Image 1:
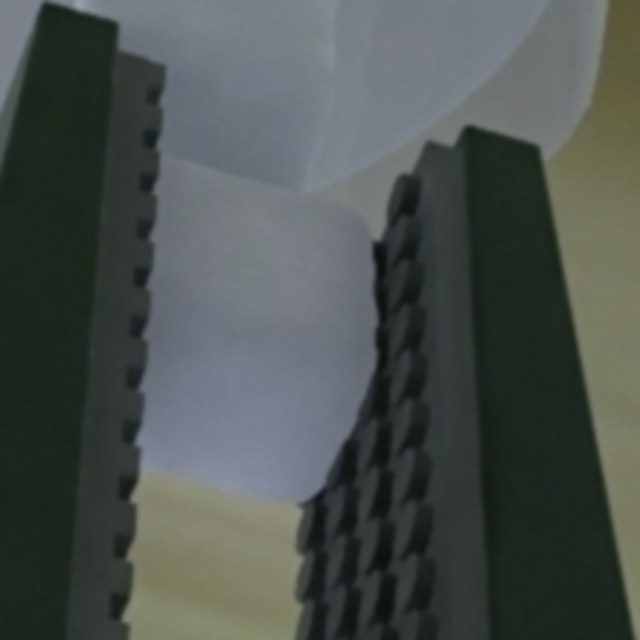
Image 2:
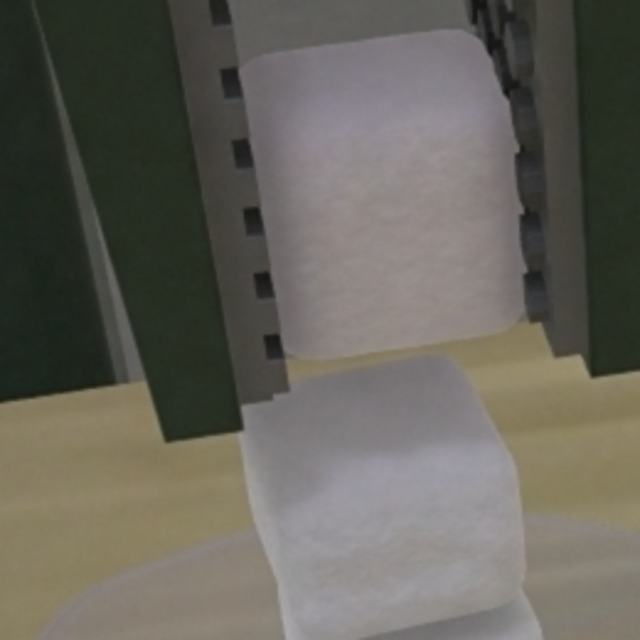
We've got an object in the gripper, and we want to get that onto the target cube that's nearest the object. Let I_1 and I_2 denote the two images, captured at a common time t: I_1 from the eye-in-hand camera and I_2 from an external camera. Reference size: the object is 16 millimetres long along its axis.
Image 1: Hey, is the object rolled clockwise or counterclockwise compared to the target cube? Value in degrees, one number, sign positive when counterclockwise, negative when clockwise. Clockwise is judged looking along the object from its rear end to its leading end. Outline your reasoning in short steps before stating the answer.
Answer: Across its leading end, its midline runs from (99, 208) to (345, 277)
Matched to the target cube, that would run from (96, 217) to (349, 268)
So it's rolled about 5° clockwise
Final answer: -5

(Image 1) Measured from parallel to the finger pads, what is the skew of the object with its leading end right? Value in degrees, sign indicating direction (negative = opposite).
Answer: 0

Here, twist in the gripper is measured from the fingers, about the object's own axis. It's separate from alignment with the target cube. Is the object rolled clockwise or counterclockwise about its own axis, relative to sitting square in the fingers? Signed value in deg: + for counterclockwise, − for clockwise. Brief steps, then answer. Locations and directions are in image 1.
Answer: Across its leading end, its midline runs from (99, 208) to (345, 277)
Square in the fingers, that would run from (99, 207) to (345, 278)
So it's rolled about 1° counterclockwise
Final answer: +1

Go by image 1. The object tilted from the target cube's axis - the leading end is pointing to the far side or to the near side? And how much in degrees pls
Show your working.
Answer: If it were straight, the object would be seen about 36° from end-on
It's seen about 37° from end-on
Its rear end leans 37 - 36 = 1° to the far side, so its leading end points to the near side
Final answer: near side, 1 degree

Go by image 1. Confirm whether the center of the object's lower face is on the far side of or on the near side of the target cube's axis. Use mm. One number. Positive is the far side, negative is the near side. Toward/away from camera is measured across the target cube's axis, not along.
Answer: +0.1

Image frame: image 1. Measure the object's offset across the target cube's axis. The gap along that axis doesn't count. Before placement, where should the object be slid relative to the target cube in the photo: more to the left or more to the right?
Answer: It should be slid more to the left.

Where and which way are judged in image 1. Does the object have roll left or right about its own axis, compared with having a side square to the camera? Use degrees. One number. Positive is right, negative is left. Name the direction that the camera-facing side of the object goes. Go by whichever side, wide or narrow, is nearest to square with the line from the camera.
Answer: +17
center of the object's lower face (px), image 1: (222, 243)
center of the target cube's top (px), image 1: (186, 168)
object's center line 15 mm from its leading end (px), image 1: (216, 402)
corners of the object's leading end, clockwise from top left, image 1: (129, 129), (380, 199), (312, 351), (69, 284)
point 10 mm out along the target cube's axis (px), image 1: (182, 265)
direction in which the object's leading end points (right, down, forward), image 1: [0.07, -0.57, 0.82]
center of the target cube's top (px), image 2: (372, 418)
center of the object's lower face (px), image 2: (394, 309)
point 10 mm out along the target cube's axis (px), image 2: (355, 286)
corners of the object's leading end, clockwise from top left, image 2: (260, 277), (495, 242), (534, 343), (283, 382)
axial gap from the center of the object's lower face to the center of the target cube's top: 7.5 mm
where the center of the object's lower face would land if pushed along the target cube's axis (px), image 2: (405, 407)
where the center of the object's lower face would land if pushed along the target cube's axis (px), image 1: (224, 170)

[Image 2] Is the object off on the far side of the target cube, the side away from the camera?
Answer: Yes

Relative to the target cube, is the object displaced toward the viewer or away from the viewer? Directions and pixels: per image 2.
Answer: Away from the viewer
